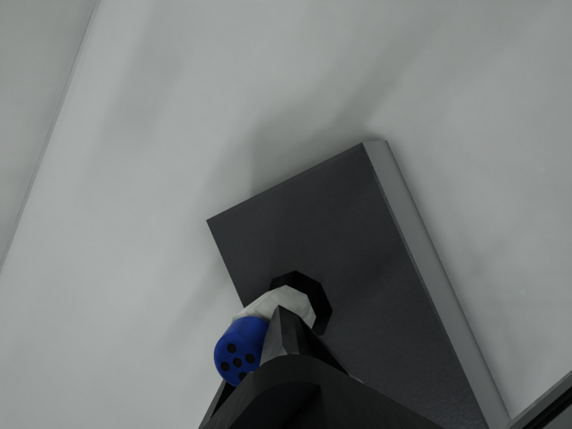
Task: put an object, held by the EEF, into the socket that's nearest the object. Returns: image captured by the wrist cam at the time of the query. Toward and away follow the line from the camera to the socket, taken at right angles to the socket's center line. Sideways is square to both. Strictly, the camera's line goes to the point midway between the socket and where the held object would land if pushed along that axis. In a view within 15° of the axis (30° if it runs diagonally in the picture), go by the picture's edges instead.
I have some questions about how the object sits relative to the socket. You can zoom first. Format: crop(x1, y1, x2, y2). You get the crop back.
crop(190, 220, 380, 410)
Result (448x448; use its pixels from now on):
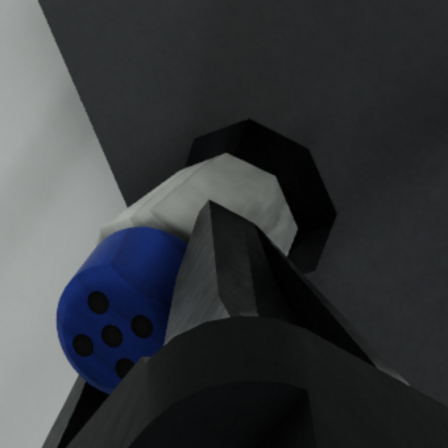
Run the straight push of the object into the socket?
No. Tilt the object's back end 8 deg away from the camera, pivoting on its leading end. Shift the object 2.8 mm toward the camera. Then push it straight in.
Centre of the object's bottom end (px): (231, 219)
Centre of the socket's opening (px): (253, 203)
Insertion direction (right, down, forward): [0.44, -0.17, 0.88]
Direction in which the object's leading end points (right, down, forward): [0.33, -0.10, 0.94]
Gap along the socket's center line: 4.0 mm
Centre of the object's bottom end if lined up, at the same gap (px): (243, 212)
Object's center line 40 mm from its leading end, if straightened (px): (101, 331)
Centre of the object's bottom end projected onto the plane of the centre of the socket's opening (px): (241, 211)
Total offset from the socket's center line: 2.8 mm
